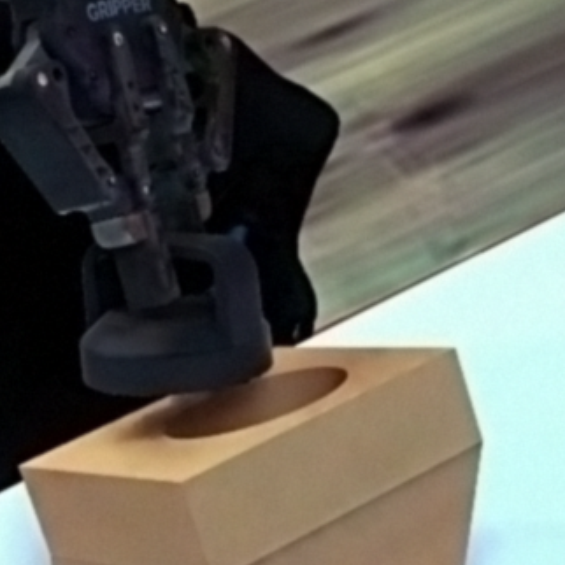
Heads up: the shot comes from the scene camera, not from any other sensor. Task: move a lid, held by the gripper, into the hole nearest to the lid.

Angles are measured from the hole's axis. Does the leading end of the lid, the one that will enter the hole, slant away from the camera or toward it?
away
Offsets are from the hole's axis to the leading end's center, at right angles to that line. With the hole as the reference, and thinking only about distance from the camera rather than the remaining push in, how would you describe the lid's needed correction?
Closer to the camera
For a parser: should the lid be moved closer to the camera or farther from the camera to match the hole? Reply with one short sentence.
It should be moved closer to the camera.
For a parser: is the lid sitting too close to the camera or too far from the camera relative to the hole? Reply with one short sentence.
It is too far from the camera.
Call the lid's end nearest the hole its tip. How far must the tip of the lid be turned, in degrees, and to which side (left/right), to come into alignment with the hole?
12 degrees, right
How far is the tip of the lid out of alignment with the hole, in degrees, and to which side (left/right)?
12 degrees, left
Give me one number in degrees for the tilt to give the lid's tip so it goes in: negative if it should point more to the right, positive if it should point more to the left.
-12°
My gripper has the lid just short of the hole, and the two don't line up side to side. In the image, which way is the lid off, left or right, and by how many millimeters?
Left, 24.8 mm
